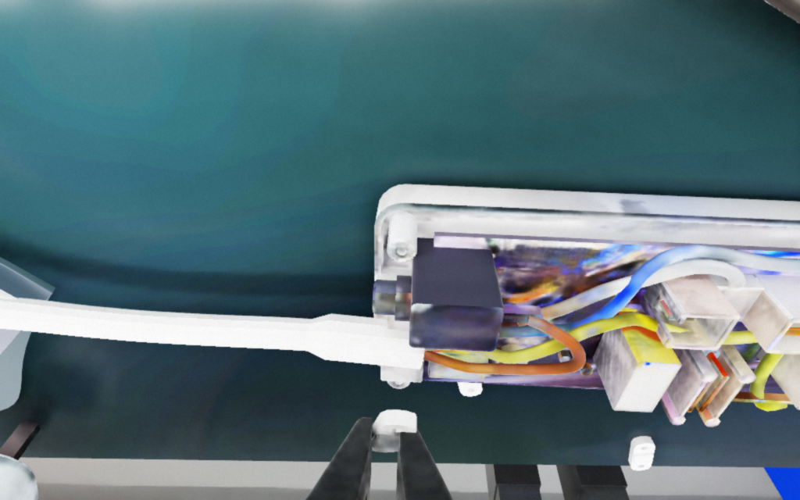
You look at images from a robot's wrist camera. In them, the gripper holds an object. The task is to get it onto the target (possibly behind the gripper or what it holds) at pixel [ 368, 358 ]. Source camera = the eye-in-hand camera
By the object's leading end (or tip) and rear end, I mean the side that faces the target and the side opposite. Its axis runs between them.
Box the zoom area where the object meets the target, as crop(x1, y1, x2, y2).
crop(250, 230, 520, 500)
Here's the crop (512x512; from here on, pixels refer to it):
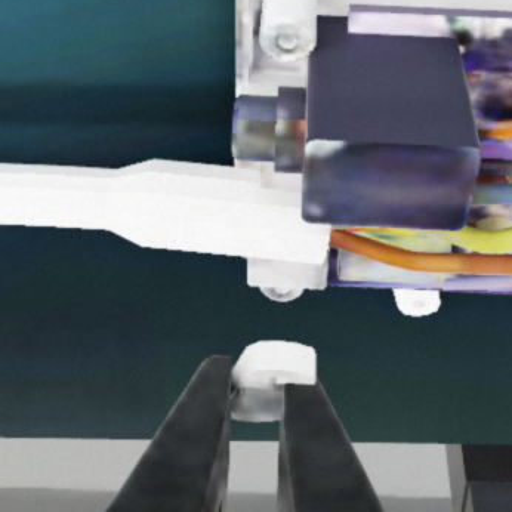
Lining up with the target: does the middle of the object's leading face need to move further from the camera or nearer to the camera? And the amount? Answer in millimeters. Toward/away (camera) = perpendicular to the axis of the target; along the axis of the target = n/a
Nearer, 0.5 mm
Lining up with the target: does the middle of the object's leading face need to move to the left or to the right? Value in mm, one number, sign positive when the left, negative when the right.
+6.5
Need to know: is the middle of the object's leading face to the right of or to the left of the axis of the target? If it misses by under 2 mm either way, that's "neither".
Right
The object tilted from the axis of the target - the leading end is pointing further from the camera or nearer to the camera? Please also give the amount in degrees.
Nearer, 14°
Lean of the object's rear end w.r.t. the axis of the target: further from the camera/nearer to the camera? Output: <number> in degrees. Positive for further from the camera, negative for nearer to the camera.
+14
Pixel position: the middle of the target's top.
[224, 243]
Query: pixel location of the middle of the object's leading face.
[266, 371]
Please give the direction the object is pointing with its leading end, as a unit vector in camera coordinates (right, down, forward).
[0.03, -0.78, 0.62]
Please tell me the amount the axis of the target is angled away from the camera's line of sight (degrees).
51°
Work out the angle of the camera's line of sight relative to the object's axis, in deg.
73°
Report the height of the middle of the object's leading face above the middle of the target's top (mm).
17.6 mm
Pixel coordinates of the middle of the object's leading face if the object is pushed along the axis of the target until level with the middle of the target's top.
[273, 250]
